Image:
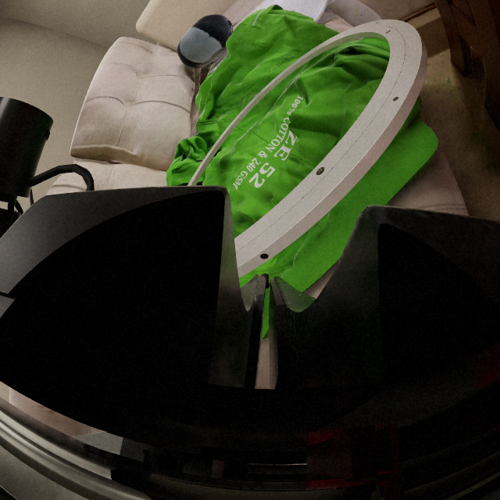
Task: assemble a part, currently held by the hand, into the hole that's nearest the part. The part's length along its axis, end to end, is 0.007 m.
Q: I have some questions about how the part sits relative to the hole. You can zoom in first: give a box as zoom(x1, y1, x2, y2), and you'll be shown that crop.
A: zoom(220, 220, 320, 320)
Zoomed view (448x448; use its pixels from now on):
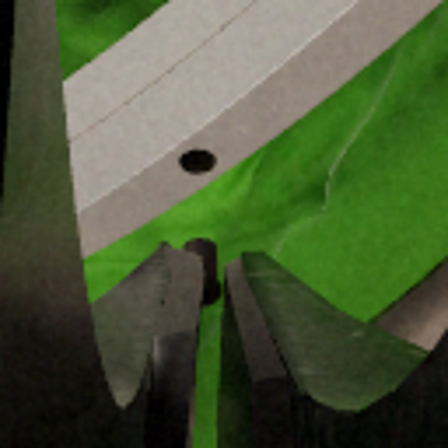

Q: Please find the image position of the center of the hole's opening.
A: (198, 161)

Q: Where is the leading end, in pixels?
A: (199, 248)

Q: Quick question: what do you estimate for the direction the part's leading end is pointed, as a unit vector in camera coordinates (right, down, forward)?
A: [0.02, -0.75, 0.66]

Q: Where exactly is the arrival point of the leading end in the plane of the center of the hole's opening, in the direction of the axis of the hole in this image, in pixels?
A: (198, 195)

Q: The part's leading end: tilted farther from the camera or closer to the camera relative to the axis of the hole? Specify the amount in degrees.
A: Unclear from this view: somewhere between 28.0° closer and 5.0° farther. A closer look or another angle would help.

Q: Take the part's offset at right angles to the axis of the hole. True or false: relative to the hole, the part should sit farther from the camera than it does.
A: False

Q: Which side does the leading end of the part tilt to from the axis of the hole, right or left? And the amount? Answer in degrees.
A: Hard to tell from this view: probably between 18.0° left and 15.0° right. A closer look or another angle would help.

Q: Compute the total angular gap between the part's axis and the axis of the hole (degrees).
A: 2.3

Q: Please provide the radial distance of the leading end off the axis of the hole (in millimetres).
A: 6.1
